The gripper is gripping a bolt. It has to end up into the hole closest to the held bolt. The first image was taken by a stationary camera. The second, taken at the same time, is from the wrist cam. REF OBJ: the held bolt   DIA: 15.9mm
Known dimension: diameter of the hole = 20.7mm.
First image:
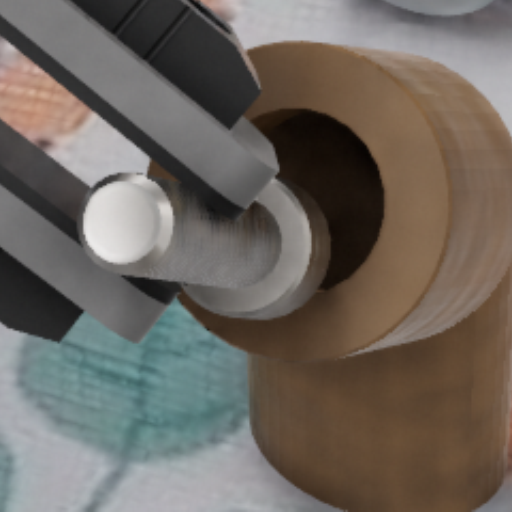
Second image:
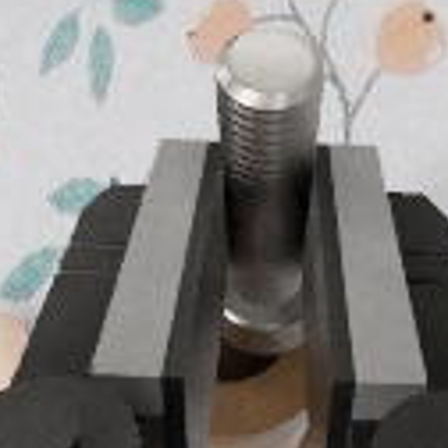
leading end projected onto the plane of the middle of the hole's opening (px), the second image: (263, 312)
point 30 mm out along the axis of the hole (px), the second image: (238, 198)
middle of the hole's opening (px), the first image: (293, 201)
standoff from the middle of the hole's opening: 2.1 mm
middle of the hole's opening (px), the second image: (223, 315)

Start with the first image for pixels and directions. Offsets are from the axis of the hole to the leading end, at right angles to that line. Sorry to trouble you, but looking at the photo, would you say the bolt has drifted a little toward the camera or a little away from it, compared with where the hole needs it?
away

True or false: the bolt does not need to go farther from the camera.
True
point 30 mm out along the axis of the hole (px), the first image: (203, 206)
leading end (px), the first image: (262, 247)
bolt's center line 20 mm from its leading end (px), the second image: (266, 233)
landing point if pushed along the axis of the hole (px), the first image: (268, 246)

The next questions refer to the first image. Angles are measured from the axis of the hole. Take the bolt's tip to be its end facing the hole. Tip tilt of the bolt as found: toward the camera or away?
As found, the tip is tilted 3.1° away from the camera.

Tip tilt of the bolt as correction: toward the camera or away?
As correction, the tip should be tilted 3.1° toward the camera.
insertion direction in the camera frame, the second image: [-0.10, 0.49, 0.87]
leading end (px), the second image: (264, 305)

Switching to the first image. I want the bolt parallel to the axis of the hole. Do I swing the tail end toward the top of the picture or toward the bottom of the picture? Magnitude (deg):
down, 4.3°

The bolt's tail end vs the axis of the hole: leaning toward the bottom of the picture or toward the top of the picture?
up
